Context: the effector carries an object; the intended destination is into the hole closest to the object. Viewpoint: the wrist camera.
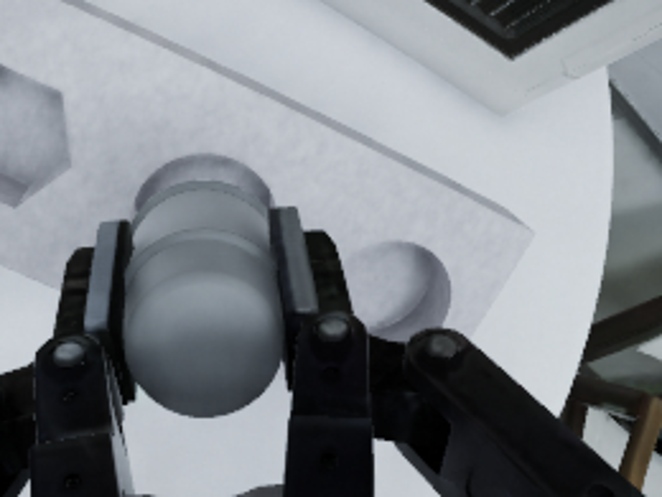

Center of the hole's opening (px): (204, 225)
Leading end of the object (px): (203, 260)
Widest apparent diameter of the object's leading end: 162 px
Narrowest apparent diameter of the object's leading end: 157 px
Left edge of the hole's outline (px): (129, 229)
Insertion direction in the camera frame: [-0.10, -0.33, 0.94]
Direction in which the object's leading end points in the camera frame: [-0.09, -0.13, 0.99]
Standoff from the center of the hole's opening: 41 mm
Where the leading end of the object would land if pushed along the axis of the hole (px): (201, 209)
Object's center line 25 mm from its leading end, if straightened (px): (206, 302)
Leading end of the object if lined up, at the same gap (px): (207, 279)

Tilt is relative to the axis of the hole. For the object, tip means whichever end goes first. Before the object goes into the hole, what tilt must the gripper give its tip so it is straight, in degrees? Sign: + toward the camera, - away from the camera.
+11.4°

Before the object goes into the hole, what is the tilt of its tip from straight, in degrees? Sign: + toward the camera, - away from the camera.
-11.4°

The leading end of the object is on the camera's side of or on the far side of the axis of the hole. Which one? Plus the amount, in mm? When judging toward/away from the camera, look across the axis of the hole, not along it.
6 mm to the camera's side

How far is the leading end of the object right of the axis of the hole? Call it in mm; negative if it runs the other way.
-1
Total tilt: 11.4 deg
